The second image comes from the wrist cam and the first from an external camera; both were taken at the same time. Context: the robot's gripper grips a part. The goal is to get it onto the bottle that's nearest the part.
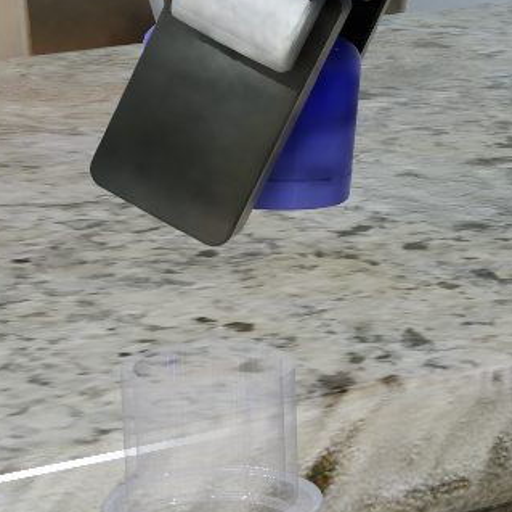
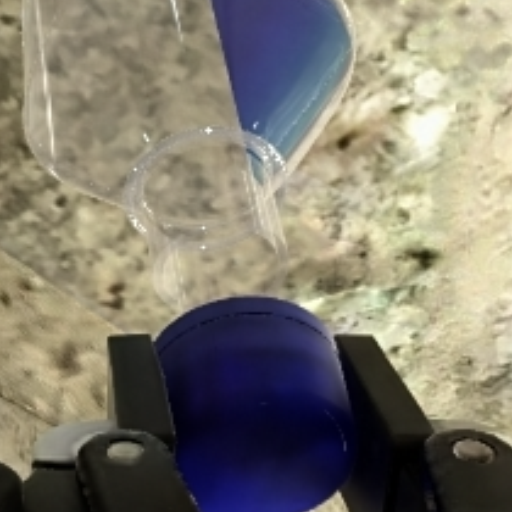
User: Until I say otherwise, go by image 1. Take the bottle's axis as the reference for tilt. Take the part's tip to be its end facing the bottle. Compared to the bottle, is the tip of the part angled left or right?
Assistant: Left.

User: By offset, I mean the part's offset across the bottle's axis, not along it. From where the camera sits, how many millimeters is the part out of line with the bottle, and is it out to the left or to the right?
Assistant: 5.5 mm, to the right
